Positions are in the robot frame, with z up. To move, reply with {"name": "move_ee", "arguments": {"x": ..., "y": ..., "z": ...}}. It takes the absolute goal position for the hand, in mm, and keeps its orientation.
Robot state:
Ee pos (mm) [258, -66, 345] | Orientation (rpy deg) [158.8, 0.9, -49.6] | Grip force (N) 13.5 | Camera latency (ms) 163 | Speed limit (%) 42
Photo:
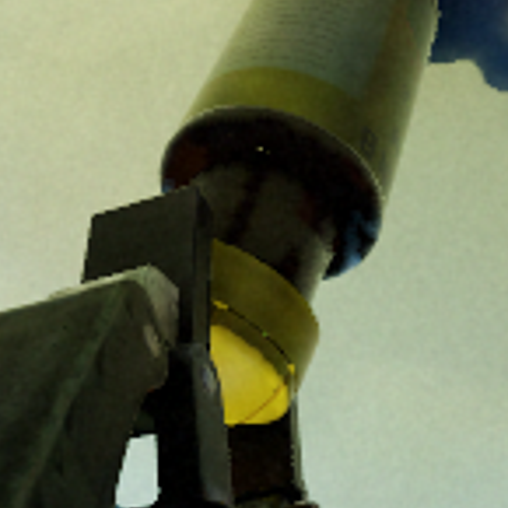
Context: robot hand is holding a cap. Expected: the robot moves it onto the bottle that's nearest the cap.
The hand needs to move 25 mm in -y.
{"name": "move_ee", "arguments": {"x": 258, "y": -91, "z": 345}}
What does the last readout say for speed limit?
42%
